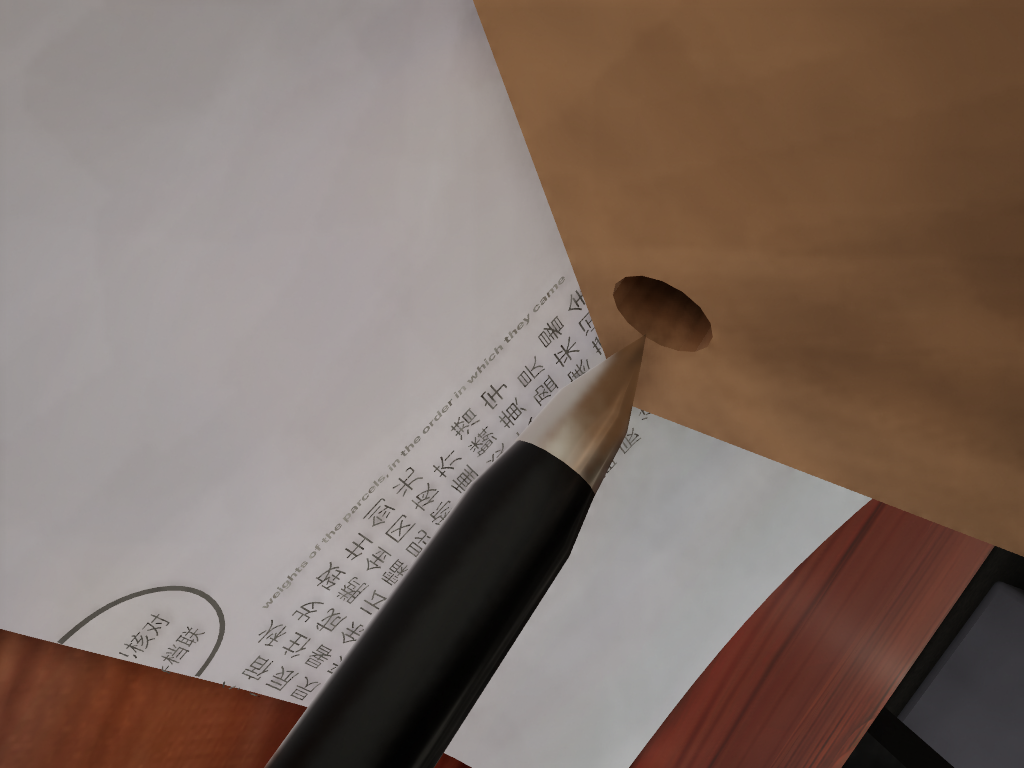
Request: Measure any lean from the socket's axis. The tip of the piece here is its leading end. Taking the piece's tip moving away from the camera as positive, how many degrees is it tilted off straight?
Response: -2°

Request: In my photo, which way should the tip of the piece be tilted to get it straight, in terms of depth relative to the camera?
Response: Away from the camera
